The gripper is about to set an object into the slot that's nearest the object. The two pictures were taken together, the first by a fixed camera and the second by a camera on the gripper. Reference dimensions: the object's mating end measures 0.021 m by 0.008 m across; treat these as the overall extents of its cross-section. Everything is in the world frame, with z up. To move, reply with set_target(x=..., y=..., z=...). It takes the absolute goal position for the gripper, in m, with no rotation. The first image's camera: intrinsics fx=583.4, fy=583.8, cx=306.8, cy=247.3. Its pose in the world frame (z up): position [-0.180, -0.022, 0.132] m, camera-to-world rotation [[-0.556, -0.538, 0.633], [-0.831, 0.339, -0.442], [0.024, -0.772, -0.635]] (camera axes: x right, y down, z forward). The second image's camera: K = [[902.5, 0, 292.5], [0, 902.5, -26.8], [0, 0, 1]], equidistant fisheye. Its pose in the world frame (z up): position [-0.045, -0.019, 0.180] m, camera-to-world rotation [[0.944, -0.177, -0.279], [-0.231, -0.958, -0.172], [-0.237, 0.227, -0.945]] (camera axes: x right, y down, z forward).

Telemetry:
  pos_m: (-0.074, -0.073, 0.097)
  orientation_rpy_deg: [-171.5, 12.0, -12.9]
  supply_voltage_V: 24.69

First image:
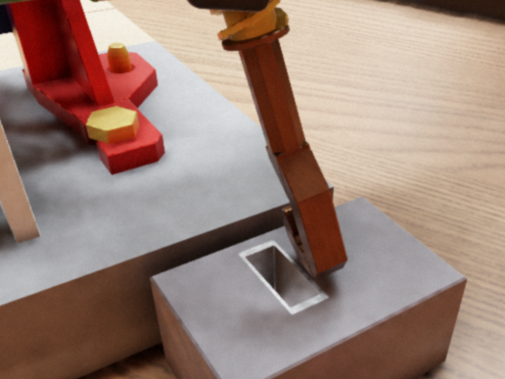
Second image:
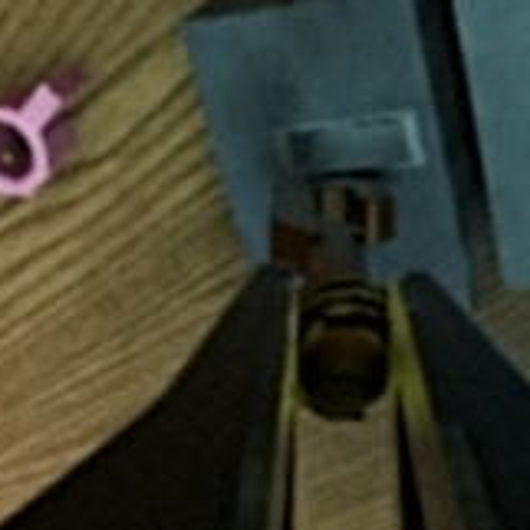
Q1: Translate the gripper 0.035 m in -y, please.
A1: set_target(x=-0.074, y=-0.108, z=0.097)
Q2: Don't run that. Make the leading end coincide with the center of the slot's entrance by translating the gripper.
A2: set_target(x=-0.070, y=-0.064, z=0.094)
